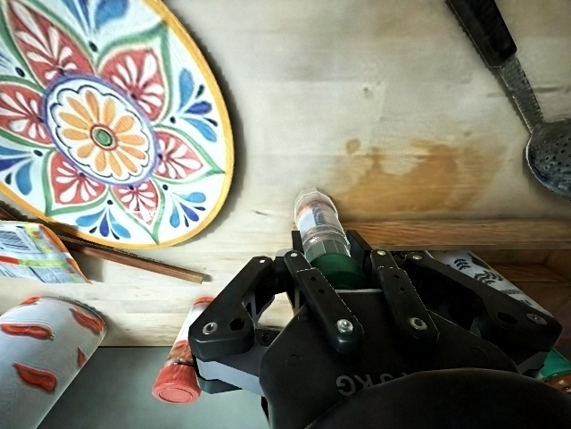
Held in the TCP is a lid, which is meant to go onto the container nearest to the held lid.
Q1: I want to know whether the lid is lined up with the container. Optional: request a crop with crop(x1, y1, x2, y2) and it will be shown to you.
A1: crop(270, 220, 380, 330)
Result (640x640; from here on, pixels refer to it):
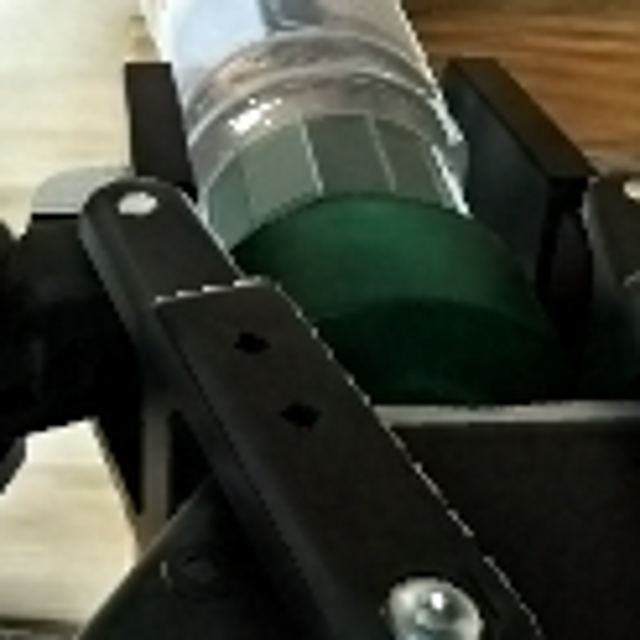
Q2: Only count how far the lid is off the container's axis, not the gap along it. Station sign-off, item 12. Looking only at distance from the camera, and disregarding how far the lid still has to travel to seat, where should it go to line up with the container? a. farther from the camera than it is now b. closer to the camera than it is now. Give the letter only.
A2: a
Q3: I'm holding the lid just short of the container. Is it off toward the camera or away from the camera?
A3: It's off toward the camera.
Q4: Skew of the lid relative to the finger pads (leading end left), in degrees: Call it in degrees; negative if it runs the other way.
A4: -1
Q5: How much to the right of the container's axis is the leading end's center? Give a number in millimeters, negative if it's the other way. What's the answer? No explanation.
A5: -0.1
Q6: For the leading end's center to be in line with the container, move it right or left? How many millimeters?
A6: right, 0.1 mm
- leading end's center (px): (357, 323)
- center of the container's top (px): (349, 291)
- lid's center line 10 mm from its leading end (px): (375, 392)
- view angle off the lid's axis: 48 degrees
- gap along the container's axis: 7.5 mm
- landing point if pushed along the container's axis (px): (344, 277)
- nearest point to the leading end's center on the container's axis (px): (362, 336)
